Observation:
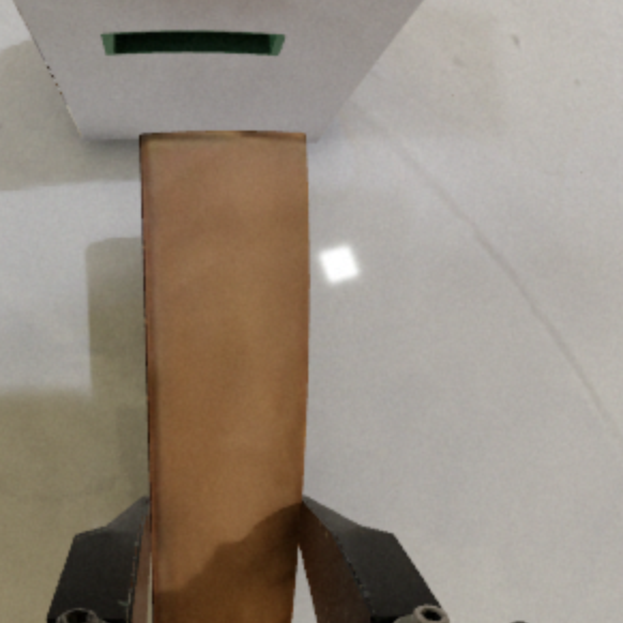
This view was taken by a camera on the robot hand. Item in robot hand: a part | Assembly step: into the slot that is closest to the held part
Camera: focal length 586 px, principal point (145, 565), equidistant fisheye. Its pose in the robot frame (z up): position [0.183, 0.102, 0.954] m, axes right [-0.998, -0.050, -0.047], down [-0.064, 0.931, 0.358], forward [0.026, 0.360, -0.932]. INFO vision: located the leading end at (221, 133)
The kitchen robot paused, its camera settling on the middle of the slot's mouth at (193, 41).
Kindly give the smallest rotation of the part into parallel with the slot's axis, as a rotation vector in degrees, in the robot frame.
[3, 0, -1]
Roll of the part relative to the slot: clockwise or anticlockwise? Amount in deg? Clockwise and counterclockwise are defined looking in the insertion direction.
2° clockwise
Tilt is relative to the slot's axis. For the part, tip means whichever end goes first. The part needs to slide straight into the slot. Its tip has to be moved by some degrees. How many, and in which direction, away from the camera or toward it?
3 degrees, away from the camera.
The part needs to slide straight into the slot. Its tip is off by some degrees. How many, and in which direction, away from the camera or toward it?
3 degrees, toward the camera.
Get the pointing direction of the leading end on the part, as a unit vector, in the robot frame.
[0.08, -1.00, 0.06]
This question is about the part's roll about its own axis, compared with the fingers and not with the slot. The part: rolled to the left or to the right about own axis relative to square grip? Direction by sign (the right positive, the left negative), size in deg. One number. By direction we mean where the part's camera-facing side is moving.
2
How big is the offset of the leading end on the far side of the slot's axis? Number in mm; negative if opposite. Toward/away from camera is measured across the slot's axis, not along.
-0.2
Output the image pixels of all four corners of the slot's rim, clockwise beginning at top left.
(109, 34), (277, 35), (270, 54), (114, 53)
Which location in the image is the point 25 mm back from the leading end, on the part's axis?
(225, 244)
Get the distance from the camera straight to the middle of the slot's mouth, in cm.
14.3 cm
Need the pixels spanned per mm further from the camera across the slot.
2.1
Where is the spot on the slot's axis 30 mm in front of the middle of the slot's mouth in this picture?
(197, 159)
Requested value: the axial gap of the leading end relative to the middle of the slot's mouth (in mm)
24.0
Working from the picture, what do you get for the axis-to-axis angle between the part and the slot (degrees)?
3
